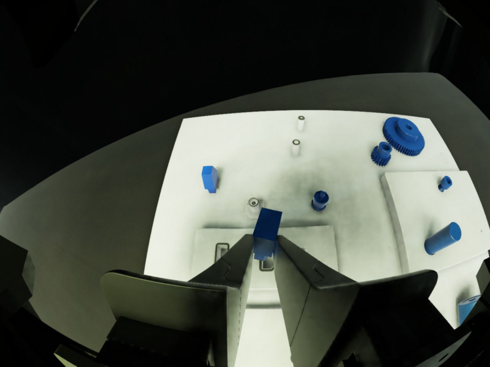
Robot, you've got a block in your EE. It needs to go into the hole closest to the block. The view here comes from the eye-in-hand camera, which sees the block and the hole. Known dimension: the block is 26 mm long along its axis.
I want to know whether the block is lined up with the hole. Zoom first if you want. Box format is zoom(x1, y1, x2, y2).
zoom(230, 200, 330, 300)
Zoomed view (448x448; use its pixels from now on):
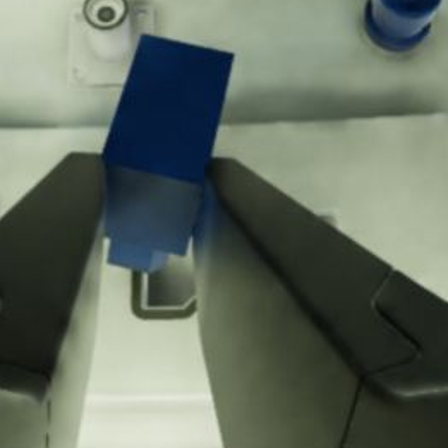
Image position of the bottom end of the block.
(149, 221)
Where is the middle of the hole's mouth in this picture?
(174, 254)
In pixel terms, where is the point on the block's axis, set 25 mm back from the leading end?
(170, 110)
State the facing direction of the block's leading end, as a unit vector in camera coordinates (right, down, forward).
[-0.03, 0.77, 0.64]
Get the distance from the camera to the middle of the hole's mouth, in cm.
16.5 cm
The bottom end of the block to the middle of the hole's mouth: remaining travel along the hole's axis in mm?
Can't tell exactly when looking along the axis: roughly 28 to 45 mm. A side view would help.
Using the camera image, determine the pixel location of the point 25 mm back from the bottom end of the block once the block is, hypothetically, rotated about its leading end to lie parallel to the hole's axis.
(141, 169)
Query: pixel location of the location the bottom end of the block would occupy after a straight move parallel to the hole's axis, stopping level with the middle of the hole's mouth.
(155, 267)
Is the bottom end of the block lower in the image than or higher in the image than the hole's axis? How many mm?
Lower, 2.2 mm
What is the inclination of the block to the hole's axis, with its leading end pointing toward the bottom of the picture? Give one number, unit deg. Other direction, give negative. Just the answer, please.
18
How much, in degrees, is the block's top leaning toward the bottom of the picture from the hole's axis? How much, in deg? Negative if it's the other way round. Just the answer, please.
-18
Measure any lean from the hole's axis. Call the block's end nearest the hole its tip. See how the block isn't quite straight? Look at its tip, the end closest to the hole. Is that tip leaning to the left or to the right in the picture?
Left
